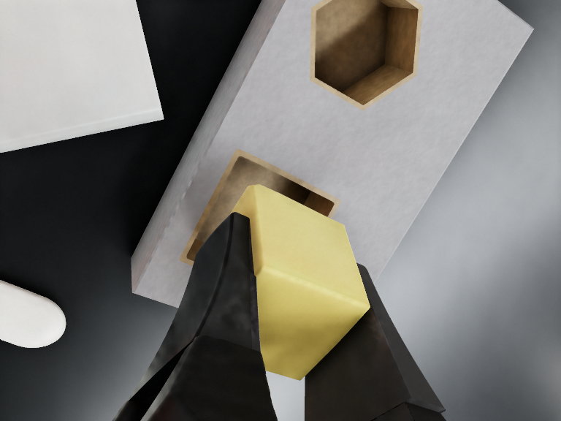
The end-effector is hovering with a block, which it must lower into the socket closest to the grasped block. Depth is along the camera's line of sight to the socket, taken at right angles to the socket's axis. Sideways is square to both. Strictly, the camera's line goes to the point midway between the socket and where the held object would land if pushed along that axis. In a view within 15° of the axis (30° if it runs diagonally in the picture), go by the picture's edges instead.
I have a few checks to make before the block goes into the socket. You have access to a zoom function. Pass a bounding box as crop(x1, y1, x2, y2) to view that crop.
crop(100, 90, 400, 390)
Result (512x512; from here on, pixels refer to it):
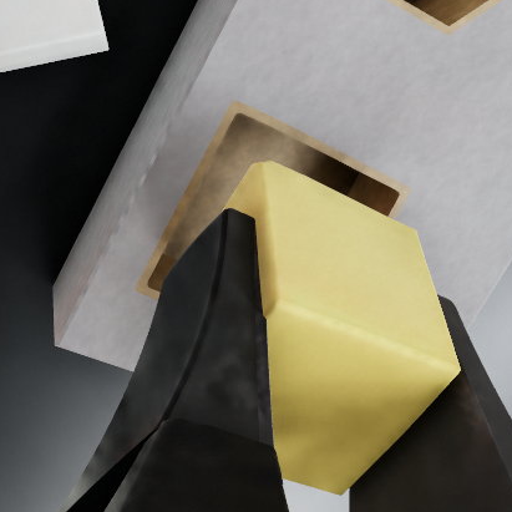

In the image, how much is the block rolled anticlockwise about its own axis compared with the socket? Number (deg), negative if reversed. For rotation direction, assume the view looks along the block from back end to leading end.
0

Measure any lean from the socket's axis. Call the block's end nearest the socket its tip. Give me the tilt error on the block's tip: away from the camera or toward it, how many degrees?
Toward the camera, 10°

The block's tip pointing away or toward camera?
toward

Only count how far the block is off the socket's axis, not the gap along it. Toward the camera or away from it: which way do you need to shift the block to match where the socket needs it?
Away

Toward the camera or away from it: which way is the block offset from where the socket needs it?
Toward

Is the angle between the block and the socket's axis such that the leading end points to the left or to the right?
right

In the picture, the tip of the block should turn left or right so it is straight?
left

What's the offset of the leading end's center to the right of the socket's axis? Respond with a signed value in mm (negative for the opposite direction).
0.5
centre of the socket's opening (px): (275, 239)
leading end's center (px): (290, 260)
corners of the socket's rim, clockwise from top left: (237, 110), (404, 190), (309, 352), (142, 289)
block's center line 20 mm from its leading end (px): (302, 337)
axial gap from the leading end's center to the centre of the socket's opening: 11.9 mm
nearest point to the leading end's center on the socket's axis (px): (290, 265)
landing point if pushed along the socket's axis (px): (275, 234)
